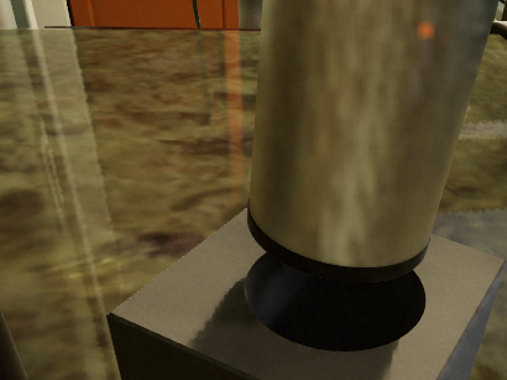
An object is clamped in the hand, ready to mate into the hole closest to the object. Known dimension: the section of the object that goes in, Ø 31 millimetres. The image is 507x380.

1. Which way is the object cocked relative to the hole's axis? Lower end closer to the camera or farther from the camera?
Closer

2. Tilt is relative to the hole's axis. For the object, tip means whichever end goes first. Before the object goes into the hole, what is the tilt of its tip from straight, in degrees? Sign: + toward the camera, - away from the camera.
+2°

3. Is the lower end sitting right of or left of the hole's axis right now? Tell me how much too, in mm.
Left, 0.6 mm

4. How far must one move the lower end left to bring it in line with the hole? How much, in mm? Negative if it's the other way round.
-0.6

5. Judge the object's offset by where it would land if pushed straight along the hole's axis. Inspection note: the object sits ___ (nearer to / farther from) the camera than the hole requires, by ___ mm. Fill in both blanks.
Farther from, 2.0 mm

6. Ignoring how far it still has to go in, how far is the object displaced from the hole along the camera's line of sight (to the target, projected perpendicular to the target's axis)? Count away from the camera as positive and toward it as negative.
+2.0 mm

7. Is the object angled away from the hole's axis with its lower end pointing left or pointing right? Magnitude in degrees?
Left, 4°

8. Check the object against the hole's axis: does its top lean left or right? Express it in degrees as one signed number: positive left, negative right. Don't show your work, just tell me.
-4
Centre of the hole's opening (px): (336, 288)
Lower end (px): (339, 228)
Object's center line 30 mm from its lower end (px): (371, 44)
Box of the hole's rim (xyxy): [244, 237, 425, 351]
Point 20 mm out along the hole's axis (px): (346, 189)
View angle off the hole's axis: 52°
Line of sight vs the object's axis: 59°
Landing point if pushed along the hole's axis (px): (334, 281)
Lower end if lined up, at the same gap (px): (341, 235)
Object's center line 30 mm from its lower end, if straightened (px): (355, 43)
